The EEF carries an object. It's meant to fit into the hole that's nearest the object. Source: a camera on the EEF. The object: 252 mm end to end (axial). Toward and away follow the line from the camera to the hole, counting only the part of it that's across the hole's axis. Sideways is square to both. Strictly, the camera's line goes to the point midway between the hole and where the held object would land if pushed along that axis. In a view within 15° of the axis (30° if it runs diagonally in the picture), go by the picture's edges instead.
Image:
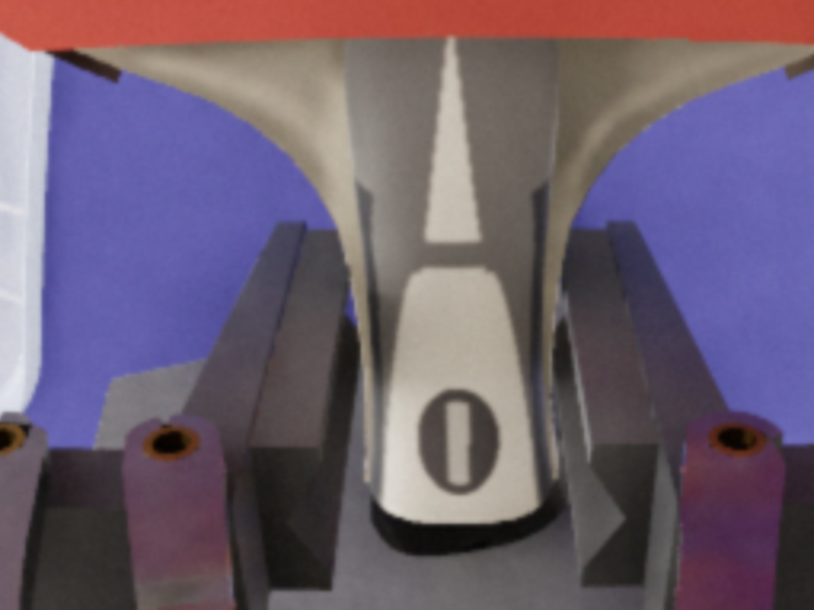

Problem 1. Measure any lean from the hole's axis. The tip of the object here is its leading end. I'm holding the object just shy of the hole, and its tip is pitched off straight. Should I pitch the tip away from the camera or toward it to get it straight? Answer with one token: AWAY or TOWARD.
TOWARD
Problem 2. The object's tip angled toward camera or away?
away
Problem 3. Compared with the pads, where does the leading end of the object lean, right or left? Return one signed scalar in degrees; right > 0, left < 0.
+1
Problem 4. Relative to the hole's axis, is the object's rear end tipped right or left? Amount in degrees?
12° right
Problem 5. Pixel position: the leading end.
[460, 468]
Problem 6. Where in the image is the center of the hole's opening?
[471, 489]
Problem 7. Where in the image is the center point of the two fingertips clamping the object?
[456, 293]
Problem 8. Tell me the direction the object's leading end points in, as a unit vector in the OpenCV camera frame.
[-0.06, 0.62, 0.78]
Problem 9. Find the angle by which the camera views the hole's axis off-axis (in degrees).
41
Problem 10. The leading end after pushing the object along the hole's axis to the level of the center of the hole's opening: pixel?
[470, 489]
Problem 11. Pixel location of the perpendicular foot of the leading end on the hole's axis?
[461, 468]
